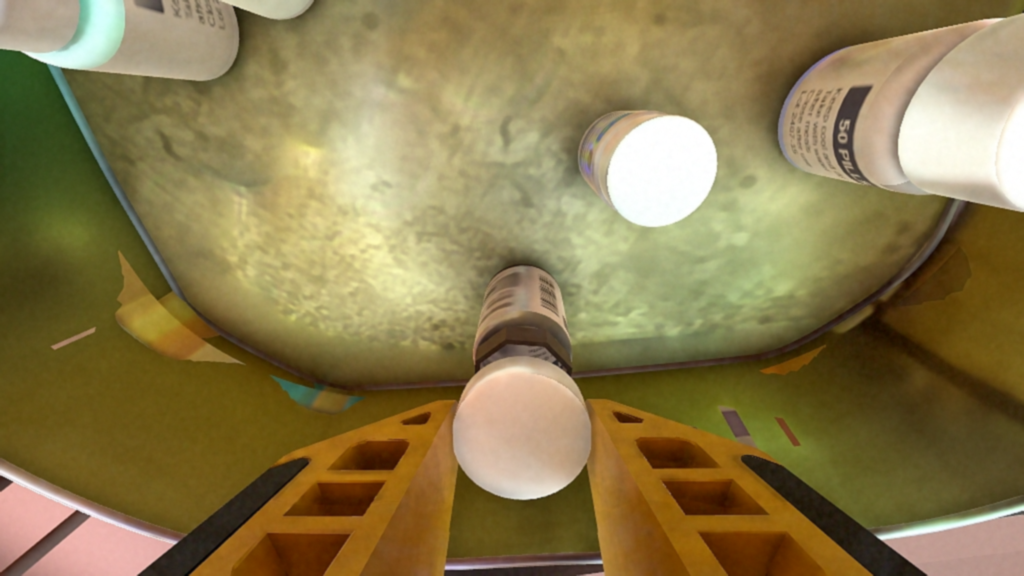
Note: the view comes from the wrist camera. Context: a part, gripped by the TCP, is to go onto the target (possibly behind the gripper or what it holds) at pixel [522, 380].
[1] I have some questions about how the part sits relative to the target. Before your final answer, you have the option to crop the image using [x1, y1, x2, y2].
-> [400, 300, 610, 510]
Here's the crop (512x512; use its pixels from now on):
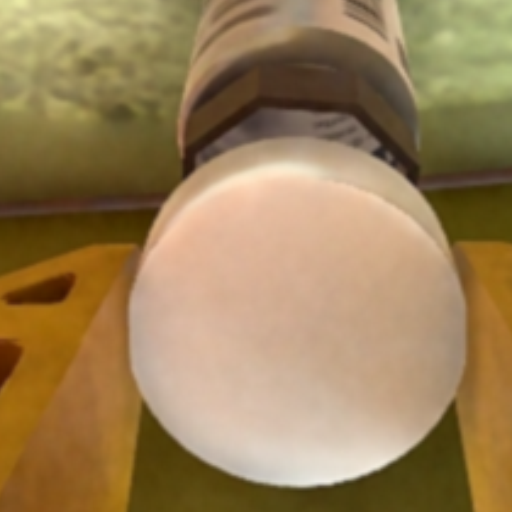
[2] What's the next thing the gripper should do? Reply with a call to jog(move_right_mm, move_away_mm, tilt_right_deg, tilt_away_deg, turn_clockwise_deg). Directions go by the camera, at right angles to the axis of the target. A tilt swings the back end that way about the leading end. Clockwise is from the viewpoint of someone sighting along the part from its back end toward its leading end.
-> jog(0.0, -5.7, 0, 14, 0)
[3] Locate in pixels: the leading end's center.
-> (296, 281)
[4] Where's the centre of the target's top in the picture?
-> (297, 196)
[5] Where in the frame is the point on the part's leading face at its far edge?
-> (295, 418)
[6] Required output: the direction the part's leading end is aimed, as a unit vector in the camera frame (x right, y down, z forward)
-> [0.02, -0.19, 0.98]
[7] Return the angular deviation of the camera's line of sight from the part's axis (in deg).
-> 30
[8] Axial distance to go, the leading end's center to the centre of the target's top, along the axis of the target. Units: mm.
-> 7 mm
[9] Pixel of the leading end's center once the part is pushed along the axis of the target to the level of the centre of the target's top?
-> (297, 237)
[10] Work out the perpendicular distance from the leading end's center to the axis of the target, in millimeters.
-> 6
